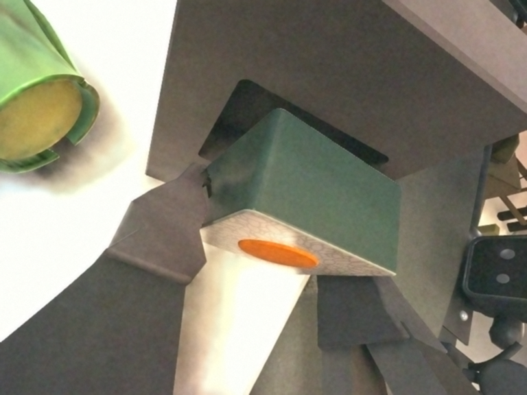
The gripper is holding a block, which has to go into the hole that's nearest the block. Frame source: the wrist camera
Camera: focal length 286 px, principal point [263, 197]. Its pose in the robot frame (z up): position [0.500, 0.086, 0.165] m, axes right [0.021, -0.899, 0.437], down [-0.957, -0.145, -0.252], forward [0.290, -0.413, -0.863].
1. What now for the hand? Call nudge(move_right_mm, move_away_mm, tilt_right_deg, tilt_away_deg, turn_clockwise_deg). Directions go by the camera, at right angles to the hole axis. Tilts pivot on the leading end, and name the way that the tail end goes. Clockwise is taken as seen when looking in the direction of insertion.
nudge(-4.8, 0.4, 0, 0, -6)

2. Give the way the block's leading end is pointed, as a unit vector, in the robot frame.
[0.97, -0.24, 0.01]

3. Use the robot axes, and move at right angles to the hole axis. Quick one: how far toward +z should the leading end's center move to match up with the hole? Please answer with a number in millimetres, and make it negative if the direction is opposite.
-2.3

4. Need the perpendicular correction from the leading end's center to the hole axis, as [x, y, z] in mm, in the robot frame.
[1.0, 4.0, -2.3]

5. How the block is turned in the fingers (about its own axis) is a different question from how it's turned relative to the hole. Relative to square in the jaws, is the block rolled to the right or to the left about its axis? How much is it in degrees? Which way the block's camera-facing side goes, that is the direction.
Left, 3 deg

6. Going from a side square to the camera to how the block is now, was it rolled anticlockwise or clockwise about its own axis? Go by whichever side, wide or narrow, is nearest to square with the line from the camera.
Clockwise

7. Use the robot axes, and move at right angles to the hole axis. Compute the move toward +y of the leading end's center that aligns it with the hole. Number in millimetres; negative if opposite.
4.0

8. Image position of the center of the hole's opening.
[281, 157]

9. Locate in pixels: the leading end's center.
[296, 172]

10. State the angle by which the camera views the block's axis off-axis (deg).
62 deg

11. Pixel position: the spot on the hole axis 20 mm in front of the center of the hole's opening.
[263, 227]

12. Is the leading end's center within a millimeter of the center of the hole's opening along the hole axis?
No

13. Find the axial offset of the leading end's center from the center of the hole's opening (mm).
3.7 mm

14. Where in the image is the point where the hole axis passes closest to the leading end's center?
[278, 169]

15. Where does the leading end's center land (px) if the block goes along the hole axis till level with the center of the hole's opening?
[299, 160]
